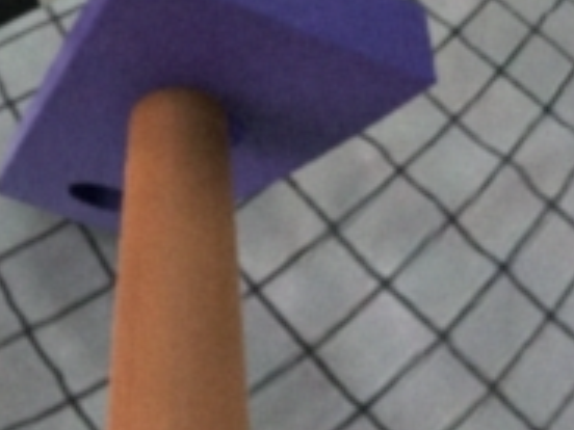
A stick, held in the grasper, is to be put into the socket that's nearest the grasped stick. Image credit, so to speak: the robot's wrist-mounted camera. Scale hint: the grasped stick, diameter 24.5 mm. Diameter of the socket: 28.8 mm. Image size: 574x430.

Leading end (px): [178, 118]
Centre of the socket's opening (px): [193, 128]
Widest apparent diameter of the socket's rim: 106 px
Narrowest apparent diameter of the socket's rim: 47 px
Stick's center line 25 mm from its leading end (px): [178, 200]
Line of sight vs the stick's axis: 49°
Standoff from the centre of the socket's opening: 3 mm
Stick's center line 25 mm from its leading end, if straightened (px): [162, 209]
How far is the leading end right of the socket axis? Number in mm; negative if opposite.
-4
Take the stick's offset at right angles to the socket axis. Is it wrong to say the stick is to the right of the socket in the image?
Yes
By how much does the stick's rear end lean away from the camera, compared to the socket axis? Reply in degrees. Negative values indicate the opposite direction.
-14
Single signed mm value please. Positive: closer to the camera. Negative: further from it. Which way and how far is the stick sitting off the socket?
11
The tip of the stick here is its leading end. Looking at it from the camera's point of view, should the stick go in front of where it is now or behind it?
behind
